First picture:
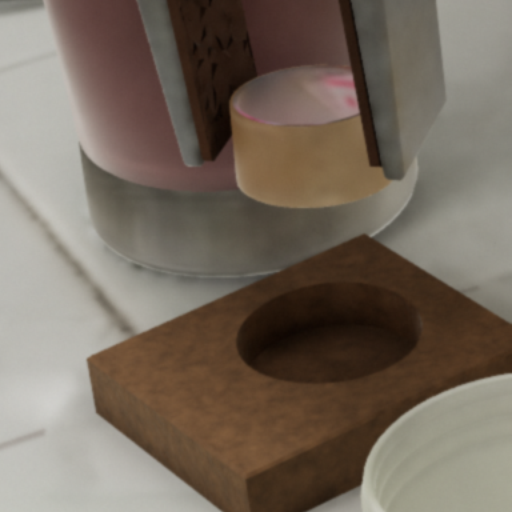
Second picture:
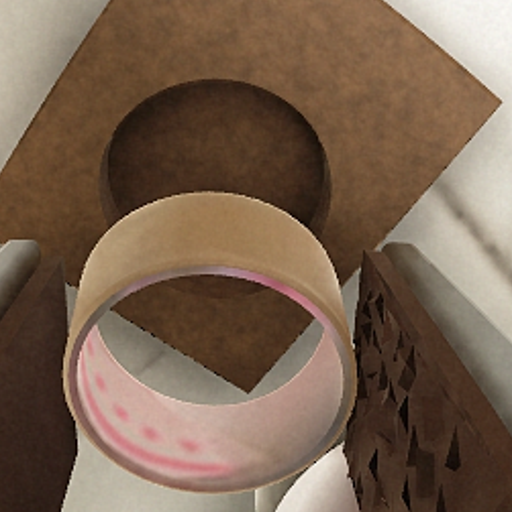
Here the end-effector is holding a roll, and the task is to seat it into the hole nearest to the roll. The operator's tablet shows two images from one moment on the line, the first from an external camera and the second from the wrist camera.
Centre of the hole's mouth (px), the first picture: (330, 331)
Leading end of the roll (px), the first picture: (319, 172)
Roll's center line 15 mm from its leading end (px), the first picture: (312, 100)
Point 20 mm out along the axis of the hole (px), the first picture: (319, 243)
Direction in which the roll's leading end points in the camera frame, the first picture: [0.13, 0.89, 0.43]
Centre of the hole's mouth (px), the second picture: (214, 194)
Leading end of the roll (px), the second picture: (209, 313)
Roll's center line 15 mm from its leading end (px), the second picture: (207, 386)
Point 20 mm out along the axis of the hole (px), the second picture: (212, 240)
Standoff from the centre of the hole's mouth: 3.34 cm
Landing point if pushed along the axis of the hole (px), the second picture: (212, 219)
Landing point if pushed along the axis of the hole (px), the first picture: (339, 320)
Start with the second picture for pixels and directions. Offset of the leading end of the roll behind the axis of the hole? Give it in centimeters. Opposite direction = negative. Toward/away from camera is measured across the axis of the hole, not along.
+0.43
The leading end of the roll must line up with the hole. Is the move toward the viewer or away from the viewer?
Toward
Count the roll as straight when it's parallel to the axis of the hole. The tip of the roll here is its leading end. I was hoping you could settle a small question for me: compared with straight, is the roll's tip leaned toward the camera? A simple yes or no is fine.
Yes
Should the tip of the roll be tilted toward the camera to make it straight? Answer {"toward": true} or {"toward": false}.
{"toward": false}
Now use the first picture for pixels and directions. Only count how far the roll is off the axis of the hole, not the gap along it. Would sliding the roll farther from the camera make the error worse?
Yes
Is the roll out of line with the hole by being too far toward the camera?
No
